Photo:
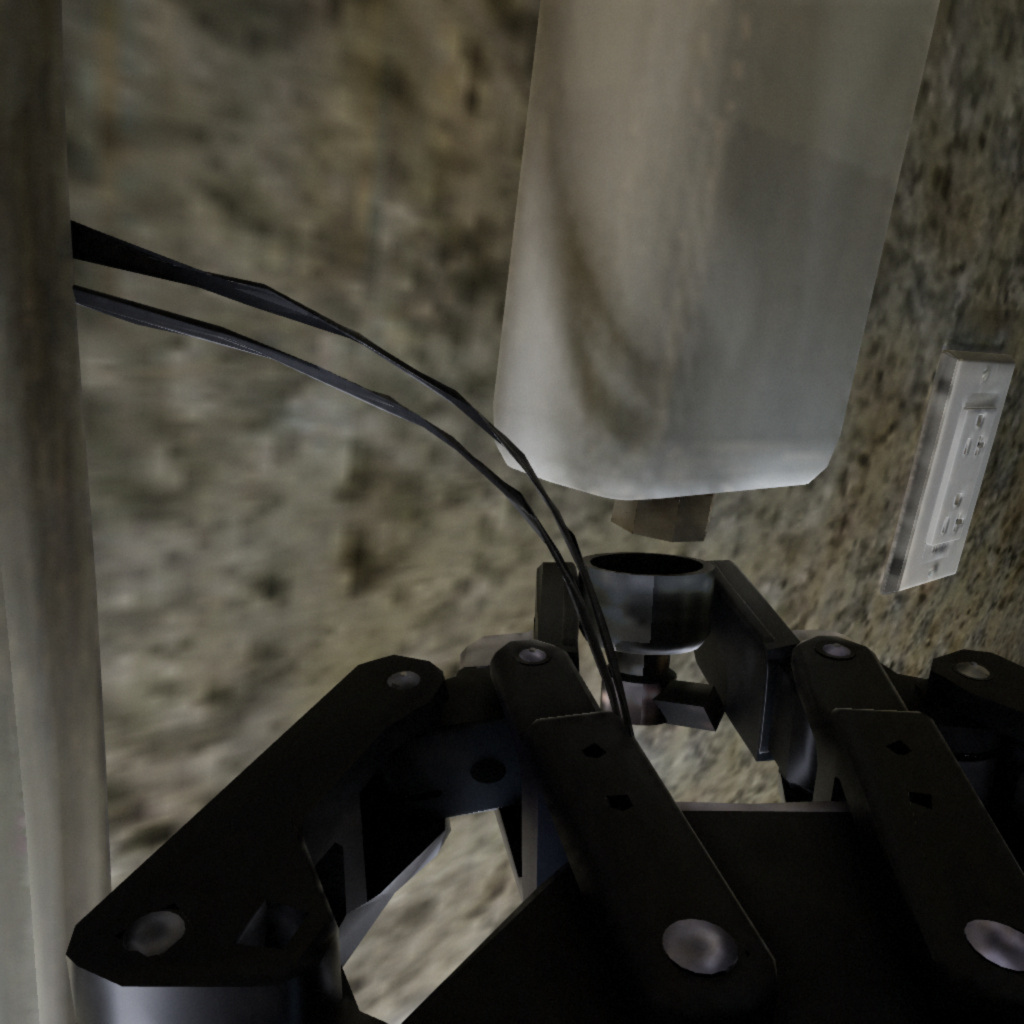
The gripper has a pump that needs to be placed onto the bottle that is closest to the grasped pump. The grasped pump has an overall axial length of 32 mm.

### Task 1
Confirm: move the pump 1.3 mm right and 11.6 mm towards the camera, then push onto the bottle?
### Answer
Not yet. That move goes the wrong way. Swing the pump's tail end 6° left and 5° away from the camera, pivoting on its leading end. Move the pump 1.3 mm right and 11.6 mm away from the camera. Then slide it straight on.

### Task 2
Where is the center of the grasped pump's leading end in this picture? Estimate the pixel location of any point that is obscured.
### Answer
[646, 560]

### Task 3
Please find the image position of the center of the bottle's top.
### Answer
[659, 526]

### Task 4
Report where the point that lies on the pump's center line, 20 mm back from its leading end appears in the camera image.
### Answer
[639, 661]

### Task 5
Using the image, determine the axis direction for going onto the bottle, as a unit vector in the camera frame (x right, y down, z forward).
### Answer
[0.13, -0.95, -0.27]

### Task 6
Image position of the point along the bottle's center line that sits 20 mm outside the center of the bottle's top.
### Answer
[642, 618]

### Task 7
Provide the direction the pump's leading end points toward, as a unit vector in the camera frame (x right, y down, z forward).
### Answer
[0.04, -0.99, -0.16]

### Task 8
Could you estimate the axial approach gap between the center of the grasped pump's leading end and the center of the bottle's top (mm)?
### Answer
3.9 mm

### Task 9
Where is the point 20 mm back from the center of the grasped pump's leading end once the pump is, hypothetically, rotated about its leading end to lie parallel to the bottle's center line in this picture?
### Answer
[628, 656]

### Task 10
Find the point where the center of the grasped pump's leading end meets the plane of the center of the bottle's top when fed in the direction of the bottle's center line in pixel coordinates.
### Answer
[649, 541]
